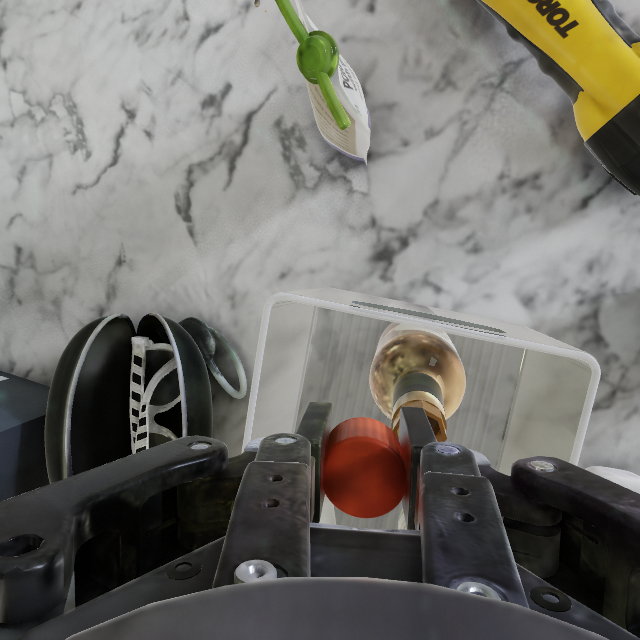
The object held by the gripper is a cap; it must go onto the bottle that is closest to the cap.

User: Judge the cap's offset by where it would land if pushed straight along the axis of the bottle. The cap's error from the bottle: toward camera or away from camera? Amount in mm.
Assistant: Toward camera, 2.5 mm.
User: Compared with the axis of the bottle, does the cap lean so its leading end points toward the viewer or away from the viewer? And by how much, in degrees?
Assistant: toward, 1°
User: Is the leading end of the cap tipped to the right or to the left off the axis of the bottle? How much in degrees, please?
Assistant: left, 6°
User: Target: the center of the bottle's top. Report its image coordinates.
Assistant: (419, 434)
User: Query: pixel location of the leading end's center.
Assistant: (363, 453)
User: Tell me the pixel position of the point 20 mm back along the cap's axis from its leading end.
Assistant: (364, 483)
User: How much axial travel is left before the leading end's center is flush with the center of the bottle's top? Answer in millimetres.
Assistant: 32.2 mm
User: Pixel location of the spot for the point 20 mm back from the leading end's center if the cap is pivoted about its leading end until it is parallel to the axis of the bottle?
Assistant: (356, 480)
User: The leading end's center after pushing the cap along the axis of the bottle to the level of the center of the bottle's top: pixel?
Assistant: (371, 421)
